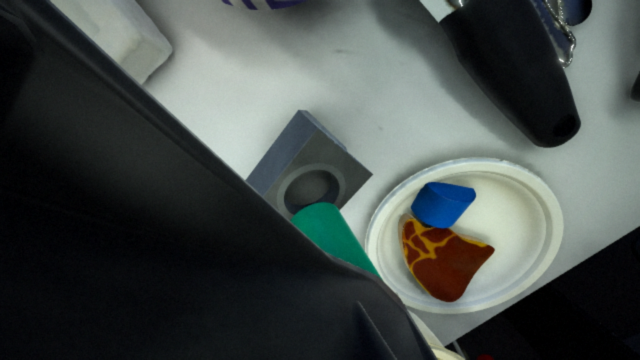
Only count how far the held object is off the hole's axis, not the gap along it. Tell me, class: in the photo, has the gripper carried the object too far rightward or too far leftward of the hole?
It has carried it too far leftward.

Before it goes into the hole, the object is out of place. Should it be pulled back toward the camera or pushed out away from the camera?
Pulled back

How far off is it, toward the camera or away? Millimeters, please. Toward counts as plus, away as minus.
-10.2 mm

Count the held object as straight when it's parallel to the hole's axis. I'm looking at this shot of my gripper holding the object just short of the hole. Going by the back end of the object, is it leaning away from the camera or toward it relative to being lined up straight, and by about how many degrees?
Away from the camera, 6.2°

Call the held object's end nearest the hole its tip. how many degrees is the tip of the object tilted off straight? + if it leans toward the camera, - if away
+6.2°
